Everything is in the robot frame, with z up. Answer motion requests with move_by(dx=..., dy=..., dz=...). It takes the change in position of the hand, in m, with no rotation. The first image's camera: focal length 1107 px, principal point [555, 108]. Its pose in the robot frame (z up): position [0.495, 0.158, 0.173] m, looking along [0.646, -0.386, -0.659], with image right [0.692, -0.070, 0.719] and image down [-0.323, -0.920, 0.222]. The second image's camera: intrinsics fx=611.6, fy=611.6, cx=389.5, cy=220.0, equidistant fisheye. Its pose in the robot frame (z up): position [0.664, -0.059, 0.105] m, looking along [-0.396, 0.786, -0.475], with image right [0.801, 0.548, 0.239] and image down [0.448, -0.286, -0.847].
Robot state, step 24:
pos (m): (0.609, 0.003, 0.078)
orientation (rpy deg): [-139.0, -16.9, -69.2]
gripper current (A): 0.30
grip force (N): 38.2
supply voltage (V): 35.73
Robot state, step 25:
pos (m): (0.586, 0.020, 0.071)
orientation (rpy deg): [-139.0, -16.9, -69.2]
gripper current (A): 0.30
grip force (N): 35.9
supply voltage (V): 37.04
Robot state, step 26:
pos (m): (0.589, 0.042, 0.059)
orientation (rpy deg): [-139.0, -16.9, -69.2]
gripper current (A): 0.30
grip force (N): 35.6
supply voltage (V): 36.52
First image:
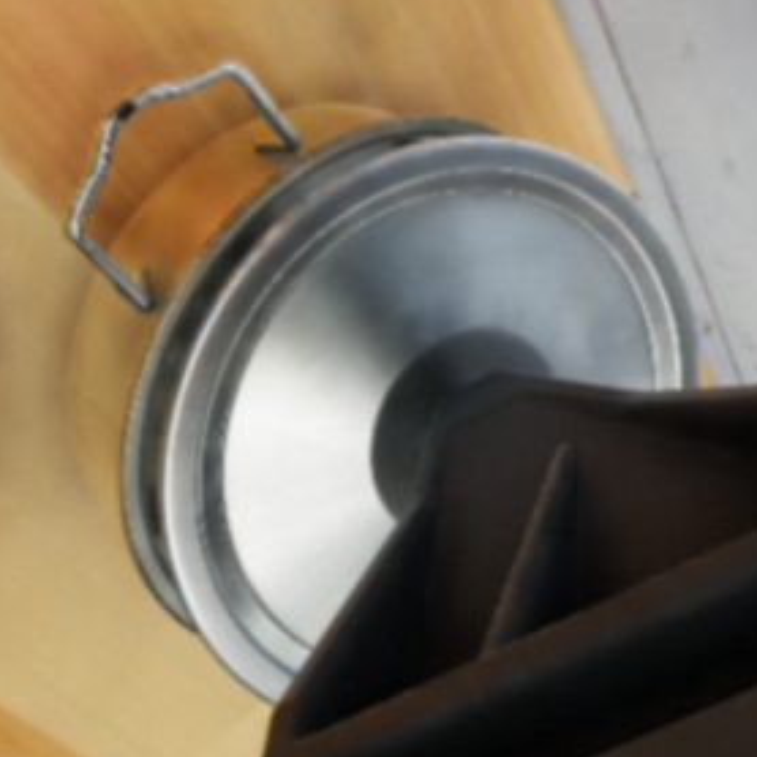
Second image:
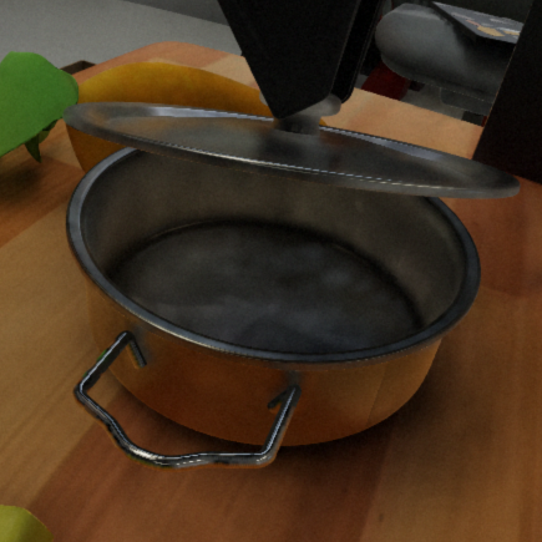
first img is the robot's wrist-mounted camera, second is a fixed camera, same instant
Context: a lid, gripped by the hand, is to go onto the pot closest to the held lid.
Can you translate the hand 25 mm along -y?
move_by(dx=0.000, dy=-0.025, dz=0.000)
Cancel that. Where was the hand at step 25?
(0.586, 0.020, 0.071)
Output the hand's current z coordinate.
0.059 m
